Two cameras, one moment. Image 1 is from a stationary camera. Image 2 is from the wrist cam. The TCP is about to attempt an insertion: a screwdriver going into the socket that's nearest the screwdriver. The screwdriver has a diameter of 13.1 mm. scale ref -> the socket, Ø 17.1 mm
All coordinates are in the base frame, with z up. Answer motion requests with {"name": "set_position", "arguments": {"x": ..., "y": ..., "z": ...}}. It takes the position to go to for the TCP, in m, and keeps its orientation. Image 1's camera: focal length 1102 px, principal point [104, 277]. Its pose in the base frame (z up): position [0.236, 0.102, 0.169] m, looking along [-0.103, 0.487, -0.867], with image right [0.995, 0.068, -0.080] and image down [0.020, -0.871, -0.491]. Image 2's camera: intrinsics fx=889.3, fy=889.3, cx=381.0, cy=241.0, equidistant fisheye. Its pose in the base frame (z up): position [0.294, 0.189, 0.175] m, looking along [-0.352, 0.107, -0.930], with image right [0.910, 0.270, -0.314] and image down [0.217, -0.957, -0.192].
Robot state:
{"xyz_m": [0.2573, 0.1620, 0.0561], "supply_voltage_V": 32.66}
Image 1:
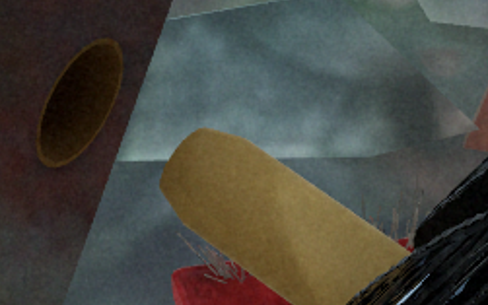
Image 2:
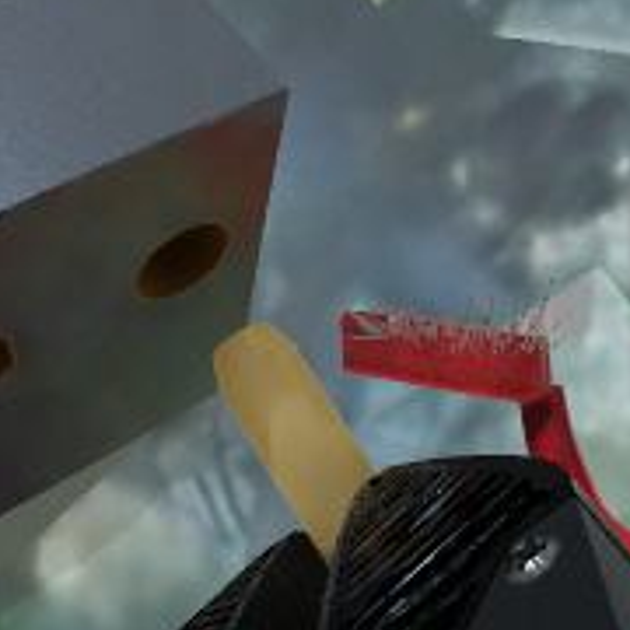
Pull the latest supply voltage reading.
32.66 V
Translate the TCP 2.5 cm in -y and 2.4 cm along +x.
{"name": "set_position", "arguments": {"x": 0.2813, "y": 0.1370, "z": 0.0561}}
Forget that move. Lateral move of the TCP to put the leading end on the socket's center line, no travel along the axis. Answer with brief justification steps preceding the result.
Now at [0.2573, 0.1620, 0.0561]
Move by [0.0001, 0.0001, -0.0003]
x: 0.2573 + 0.0001 = 0.2574
y: 0.1620 + 0.0001 = 0.1621
z: 0.0561 - 0.0003 = 0.0558
So: {"name": "set_position", "arguments": {"x": 0.2574, "y": 0.1621, "z": 0.0558}}
